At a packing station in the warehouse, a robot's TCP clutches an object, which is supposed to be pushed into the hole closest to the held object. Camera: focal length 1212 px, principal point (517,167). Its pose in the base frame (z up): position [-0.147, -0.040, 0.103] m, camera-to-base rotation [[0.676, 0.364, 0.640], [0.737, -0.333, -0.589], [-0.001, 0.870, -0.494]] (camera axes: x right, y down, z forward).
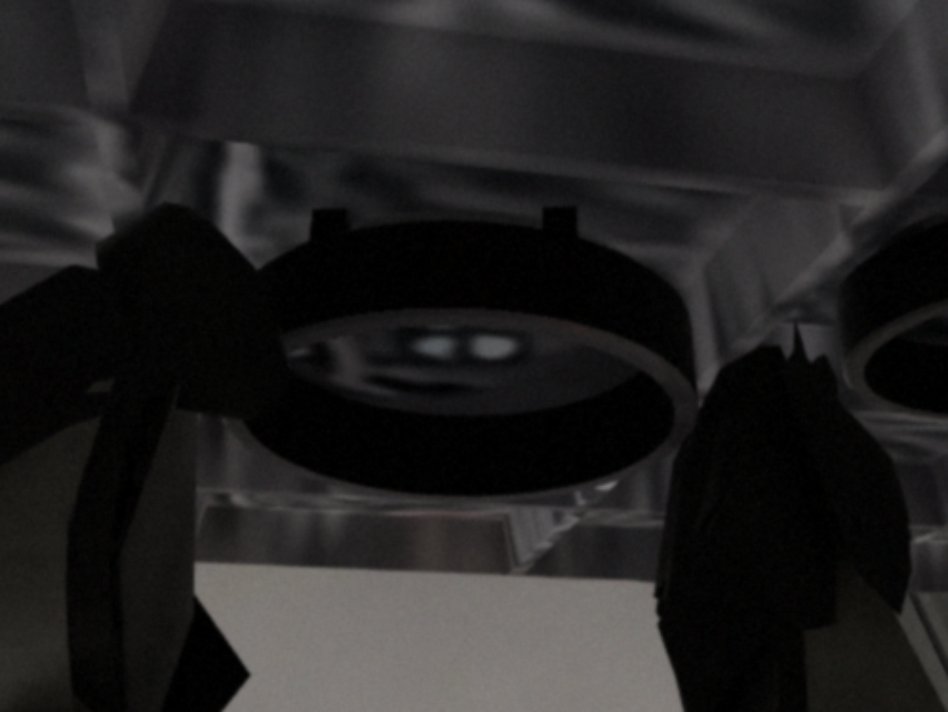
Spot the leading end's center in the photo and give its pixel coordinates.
(462,314)
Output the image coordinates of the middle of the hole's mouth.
(467,293)
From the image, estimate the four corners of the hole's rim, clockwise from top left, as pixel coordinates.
(130,130), (868,205), (680,397), (162,360)
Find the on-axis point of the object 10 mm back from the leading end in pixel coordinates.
(459,404)
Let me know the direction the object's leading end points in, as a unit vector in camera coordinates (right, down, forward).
[0.00, -0.83, 0.56]
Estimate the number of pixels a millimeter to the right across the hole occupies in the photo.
9.3
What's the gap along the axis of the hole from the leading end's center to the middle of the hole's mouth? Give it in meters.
0.0035 m
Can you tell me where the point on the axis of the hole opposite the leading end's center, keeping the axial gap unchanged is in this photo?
(466,324)
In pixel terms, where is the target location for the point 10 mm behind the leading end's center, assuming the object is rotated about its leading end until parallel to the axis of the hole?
(459,407)
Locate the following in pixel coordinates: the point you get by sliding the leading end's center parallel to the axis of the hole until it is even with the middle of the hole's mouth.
(463,283)
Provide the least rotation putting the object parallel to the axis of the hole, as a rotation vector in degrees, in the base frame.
[3, 4, 0]
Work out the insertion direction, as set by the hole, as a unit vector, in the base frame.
[0.00, 0.00, -1.00]
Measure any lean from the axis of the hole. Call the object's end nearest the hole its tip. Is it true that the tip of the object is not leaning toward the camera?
Yes
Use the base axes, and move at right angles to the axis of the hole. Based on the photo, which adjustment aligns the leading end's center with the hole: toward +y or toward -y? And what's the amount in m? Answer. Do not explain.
0.0016 m -y
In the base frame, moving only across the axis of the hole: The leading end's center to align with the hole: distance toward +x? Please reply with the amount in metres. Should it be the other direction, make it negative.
+0.0023
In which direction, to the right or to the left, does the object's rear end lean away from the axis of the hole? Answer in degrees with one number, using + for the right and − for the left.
0
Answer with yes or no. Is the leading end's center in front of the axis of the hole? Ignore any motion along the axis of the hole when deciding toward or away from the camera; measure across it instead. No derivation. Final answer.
Yes
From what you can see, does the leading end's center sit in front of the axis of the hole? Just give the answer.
Yes
